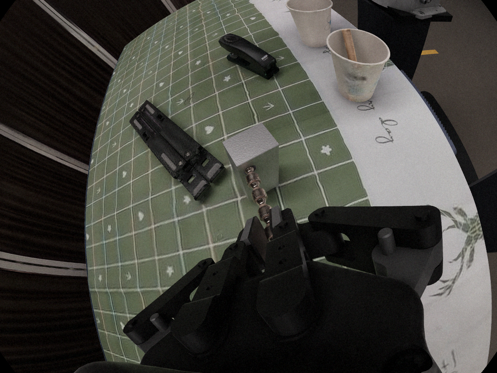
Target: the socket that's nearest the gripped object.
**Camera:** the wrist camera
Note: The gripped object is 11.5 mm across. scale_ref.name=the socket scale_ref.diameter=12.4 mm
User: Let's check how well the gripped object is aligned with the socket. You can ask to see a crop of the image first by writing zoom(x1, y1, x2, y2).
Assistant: zoom(210, 130, 310, 230)
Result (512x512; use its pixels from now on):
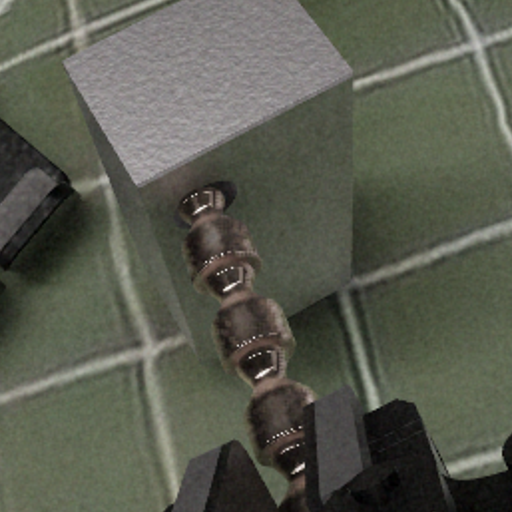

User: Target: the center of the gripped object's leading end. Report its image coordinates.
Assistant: [199, 201]

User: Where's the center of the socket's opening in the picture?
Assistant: [205, 205]

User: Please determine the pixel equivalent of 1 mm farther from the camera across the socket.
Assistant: 2.7

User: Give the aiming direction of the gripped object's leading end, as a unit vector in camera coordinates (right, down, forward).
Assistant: [-0.29, -0.79, 0.54]

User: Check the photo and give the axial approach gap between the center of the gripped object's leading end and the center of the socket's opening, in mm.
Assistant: 1.3

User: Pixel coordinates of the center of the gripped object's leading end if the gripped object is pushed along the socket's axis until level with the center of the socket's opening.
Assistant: [196, 195]

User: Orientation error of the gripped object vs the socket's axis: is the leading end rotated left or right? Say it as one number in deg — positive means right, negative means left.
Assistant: 9

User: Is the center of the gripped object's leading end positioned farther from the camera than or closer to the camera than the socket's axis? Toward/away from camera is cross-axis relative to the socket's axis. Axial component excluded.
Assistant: closer

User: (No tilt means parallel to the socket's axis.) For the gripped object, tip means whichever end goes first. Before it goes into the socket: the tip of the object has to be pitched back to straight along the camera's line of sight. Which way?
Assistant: Toward the lens

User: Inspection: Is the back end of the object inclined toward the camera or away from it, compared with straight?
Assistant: The back end is inclined 10° toward the camera.

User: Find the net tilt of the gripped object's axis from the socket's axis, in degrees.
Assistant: 13

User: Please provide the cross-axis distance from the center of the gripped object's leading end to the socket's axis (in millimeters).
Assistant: 4.7
